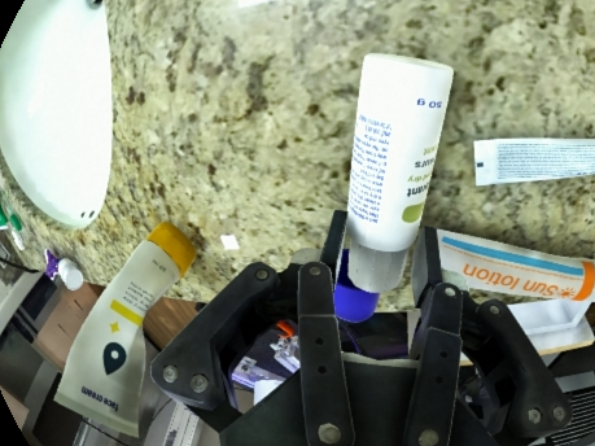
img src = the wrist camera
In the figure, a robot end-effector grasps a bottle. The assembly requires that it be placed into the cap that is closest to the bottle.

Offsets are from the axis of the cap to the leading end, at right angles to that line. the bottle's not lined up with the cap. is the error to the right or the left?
to the right
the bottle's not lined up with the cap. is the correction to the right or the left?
to the left
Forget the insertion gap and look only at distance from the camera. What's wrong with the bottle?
Too close to the camera.
